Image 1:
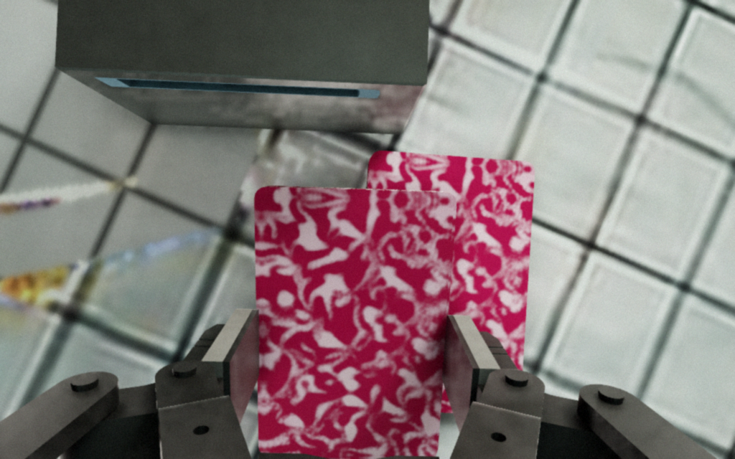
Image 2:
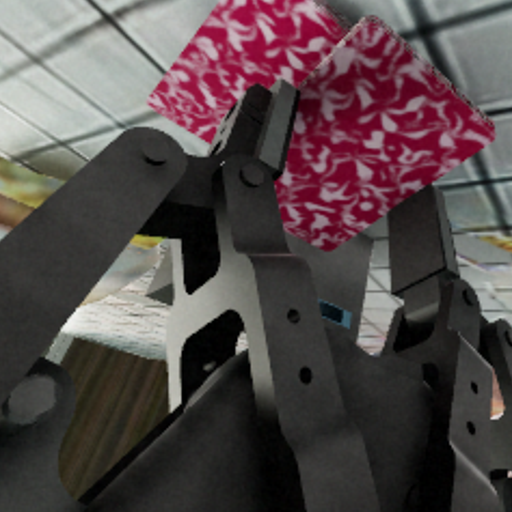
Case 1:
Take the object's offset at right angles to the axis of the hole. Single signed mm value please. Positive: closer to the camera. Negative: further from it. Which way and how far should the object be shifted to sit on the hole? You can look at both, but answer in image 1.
13.5
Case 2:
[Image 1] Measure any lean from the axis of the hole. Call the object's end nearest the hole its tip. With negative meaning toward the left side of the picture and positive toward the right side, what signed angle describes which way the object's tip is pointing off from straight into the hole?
-2°
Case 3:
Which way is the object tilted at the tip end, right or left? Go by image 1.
Left
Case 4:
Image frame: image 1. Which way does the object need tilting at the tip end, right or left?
Right
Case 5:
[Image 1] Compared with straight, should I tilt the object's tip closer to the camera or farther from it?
Farther from the camera.
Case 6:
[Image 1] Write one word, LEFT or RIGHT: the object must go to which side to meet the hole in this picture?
LEFT
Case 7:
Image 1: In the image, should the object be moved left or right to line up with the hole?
Left
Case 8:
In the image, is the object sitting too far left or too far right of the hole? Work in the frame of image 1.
Right
